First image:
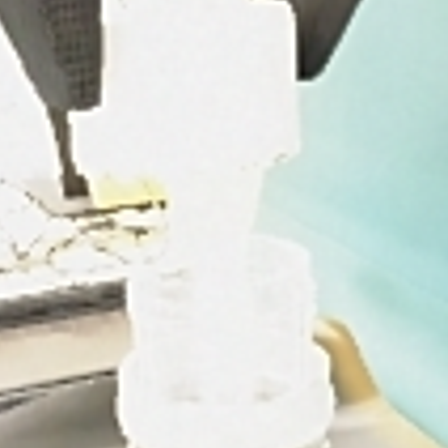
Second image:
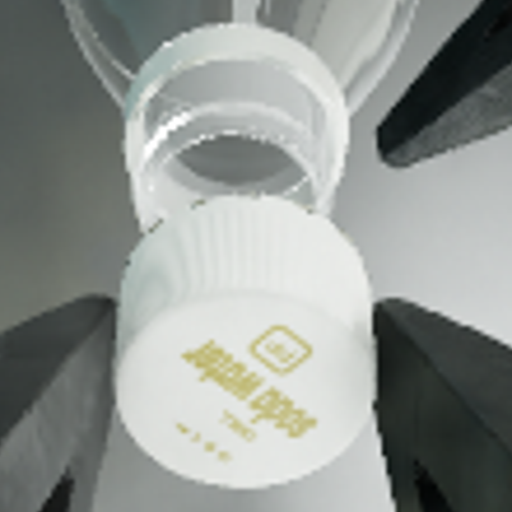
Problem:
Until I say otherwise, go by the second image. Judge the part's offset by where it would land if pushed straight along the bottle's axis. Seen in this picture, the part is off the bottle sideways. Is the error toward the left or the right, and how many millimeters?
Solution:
Toward the right, 2 mm
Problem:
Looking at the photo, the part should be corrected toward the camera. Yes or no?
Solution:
Yes
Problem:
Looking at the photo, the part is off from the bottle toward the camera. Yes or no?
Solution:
No
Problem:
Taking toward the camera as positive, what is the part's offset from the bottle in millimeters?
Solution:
-4 mm
